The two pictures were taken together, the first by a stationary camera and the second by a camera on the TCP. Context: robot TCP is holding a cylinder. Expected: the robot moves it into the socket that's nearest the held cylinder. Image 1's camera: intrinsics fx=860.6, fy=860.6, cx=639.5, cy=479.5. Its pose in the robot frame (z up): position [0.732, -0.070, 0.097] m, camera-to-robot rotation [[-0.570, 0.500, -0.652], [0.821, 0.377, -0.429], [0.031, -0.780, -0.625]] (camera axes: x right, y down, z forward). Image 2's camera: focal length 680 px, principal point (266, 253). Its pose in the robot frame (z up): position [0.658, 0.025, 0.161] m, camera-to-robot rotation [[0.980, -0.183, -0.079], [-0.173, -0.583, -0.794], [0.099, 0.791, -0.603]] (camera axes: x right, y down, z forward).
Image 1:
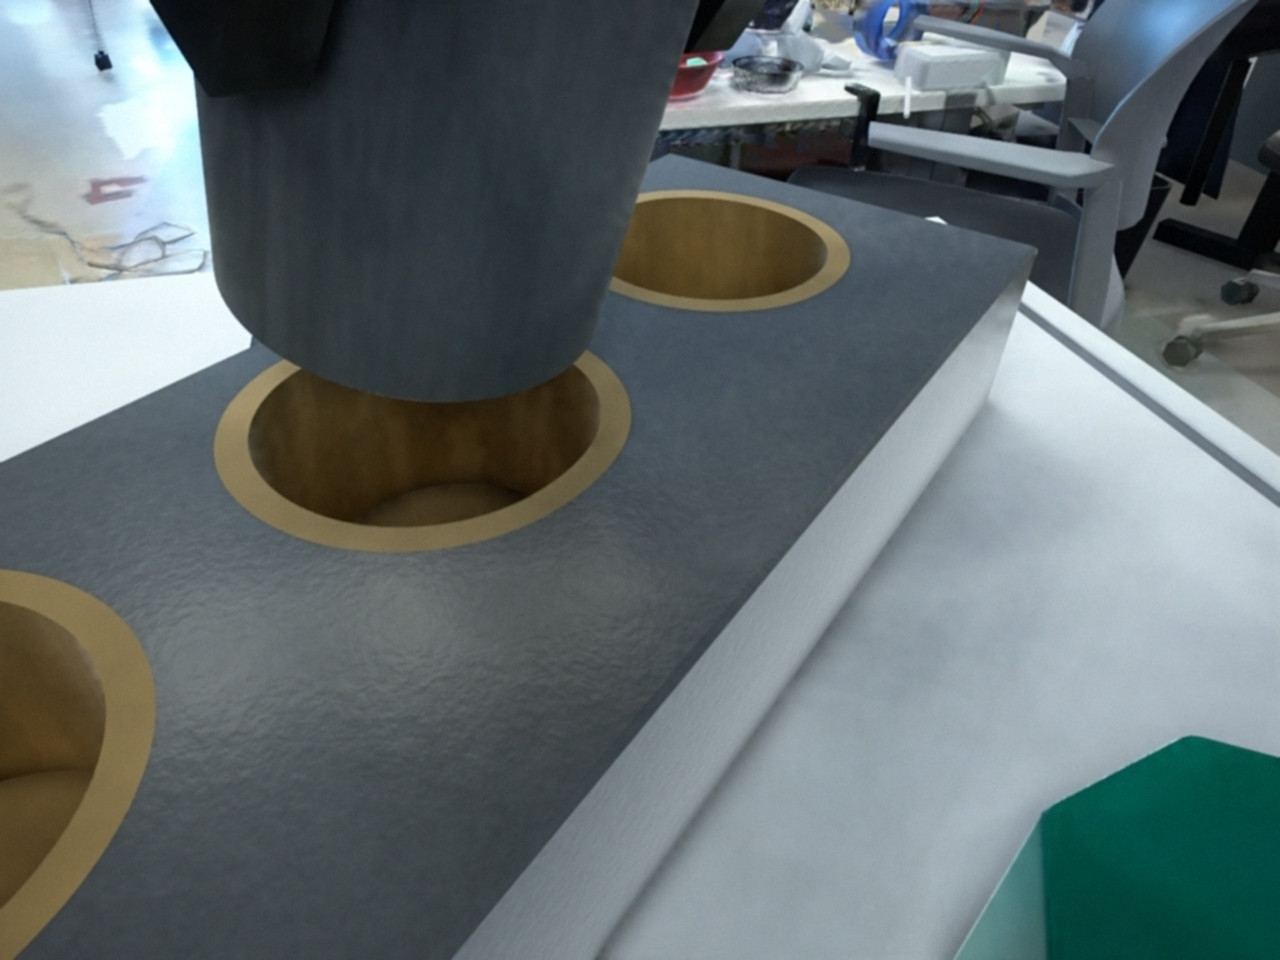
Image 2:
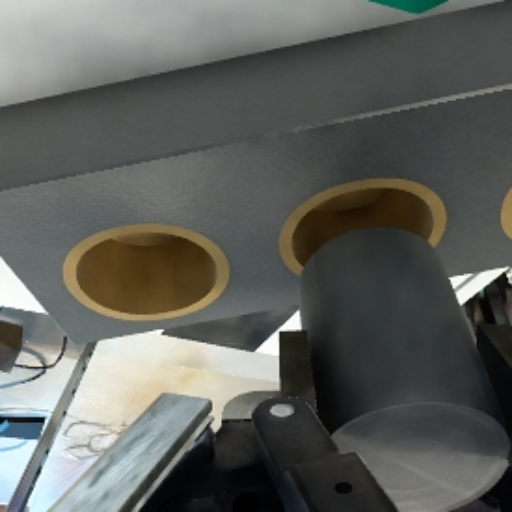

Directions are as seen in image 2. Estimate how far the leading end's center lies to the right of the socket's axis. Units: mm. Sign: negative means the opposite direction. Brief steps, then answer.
Leading end at (371, 285), socket at (362, 236)
Gap along the axis ≈ 18.3 mm
Pushed straight in, it lands at (359, 236)
Its miss has a component of 2.4 px left
Scale that way ≈ 3.28 px/mm
Offset = 2.4 / 3.28 = 0.7 mm
Answer: -0.7
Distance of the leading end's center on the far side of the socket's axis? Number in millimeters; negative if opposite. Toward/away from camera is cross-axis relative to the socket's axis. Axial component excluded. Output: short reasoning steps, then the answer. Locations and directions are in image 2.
Image 2: leading end at (371, 285), socket at (362, 236)
Image 1: leading end at (418, 280), socket at (428, 411)
Let g be the gap along the axis, d the offset away from image 2's camera, and s the offset to the right in image 2
s ≈ -0.7 mm
In image 2 it looks 14.2 mm out along the axis: 0.8 g + 0.6 d = 14.2
In image 1 it looks 1.0 mm across the axis (right is positive): -0.7 d - 0.72 s = 1.0
Solving: g = 18.3 mm, d = -0.7 mm
Answer: -0.7
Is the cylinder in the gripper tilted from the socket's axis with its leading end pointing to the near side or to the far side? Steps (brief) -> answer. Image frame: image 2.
If it were straight, the cylinder would be seen about 57° from end-on
It's seen about 41° from end-on
Its rear end leans 57 - 41 = 16° to the near side, so its leading end points to the far side
Answer: Far side
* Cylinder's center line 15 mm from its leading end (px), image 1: (431, 161)
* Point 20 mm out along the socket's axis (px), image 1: (407, 267)
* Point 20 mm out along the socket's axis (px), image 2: (375, 290)
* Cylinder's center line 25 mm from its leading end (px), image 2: (384, 346)
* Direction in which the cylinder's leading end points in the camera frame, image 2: [-0.02, -0.61, 0.80]
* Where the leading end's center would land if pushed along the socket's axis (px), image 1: (436, 410)
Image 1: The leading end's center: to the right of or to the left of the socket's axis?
Right
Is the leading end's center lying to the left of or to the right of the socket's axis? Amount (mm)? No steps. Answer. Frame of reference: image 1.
Right, 1.0 mm
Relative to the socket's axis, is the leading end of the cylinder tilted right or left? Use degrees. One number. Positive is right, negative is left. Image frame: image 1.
-11
